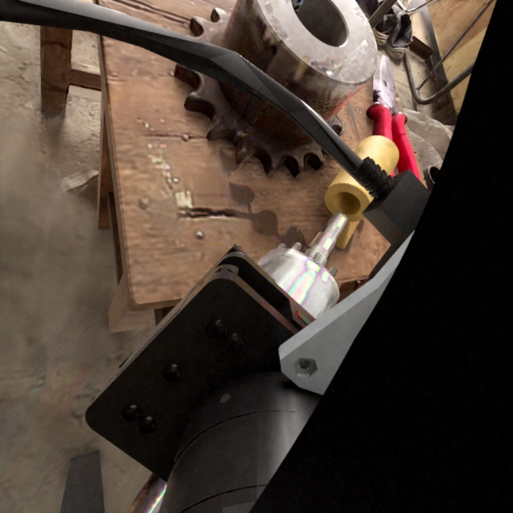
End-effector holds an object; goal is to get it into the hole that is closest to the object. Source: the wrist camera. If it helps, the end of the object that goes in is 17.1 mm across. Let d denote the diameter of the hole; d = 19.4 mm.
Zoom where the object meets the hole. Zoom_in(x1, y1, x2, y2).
zoom_in(290, 180, 410, 300)
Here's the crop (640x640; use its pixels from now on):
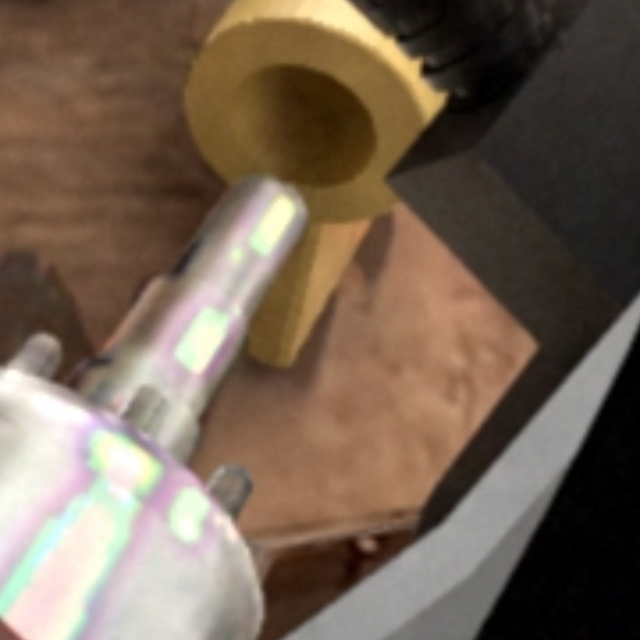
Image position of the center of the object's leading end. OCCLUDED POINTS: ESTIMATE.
[270, 204]
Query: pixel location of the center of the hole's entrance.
[301, 127]
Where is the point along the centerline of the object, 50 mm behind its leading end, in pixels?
[85, 481]
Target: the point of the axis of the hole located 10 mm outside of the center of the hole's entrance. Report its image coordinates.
[270, 175]
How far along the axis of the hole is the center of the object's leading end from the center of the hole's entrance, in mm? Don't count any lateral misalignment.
5.7 mm
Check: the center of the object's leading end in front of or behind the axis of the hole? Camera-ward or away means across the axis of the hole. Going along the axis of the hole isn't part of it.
behind
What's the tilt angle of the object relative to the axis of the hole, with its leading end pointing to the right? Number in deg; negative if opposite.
1
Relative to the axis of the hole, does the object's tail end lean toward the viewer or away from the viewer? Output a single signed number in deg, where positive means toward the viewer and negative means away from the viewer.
-3
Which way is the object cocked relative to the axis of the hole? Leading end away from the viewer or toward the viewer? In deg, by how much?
toward, 3 deg
